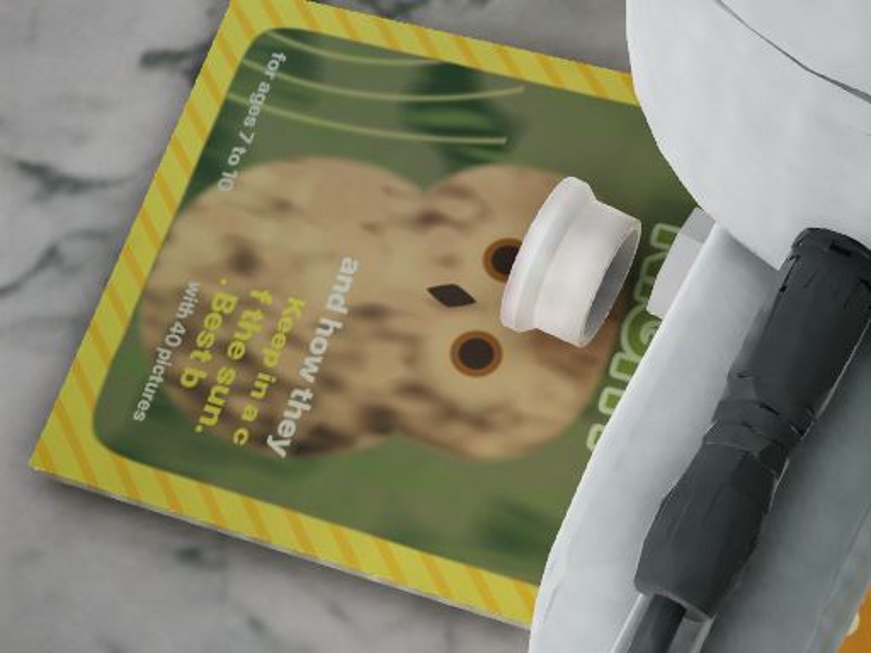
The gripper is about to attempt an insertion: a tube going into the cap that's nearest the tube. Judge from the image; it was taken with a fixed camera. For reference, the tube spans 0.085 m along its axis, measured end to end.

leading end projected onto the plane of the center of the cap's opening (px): [623, 238]
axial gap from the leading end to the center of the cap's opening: 10.8 mm
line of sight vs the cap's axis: 81 degrees
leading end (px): [672, 261]
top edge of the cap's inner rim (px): [637, 228]
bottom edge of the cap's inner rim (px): [585, 340]
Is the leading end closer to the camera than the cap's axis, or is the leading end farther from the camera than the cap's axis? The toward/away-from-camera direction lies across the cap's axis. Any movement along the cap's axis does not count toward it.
closer
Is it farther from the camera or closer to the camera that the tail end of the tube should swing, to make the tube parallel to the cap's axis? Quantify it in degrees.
0 degrees
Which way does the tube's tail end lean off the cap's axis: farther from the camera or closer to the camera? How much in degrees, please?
0 degrees
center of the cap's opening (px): [611, 284]
